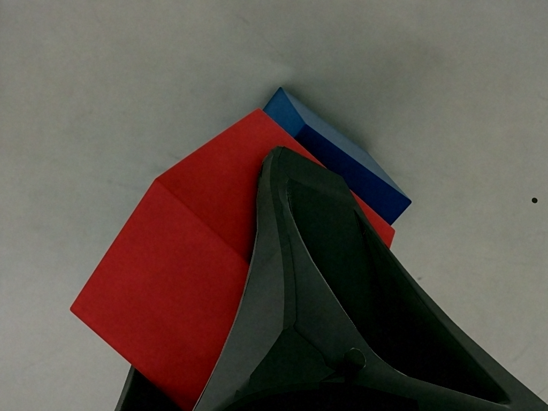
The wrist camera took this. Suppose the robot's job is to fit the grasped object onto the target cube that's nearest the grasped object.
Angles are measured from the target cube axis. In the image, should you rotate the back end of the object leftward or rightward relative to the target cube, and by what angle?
Rightward, 28°
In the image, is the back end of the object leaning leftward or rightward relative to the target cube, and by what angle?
Leftward, 28°
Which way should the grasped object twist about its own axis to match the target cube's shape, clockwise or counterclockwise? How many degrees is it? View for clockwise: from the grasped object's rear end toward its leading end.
Clockwise, 1°
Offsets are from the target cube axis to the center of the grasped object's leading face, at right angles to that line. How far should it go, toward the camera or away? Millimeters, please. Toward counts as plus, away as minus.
-16.2 mm
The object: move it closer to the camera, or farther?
Farther
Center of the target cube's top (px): (315, 221)
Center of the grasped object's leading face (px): (276, 222)
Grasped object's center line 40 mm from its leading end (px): (213, 303)
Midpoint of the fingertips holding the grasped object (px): (248, 244)
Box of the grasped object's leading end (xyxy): [175, 105, 396, 317]
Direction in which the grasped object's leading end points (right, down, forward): [0.36, -0.43, 0.83]
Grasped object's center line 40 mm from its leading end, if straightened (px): (303, 309)
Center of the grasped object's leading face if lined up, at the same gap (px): (329, 249)
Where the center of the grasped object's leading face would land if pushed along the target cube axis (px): (267, 195)
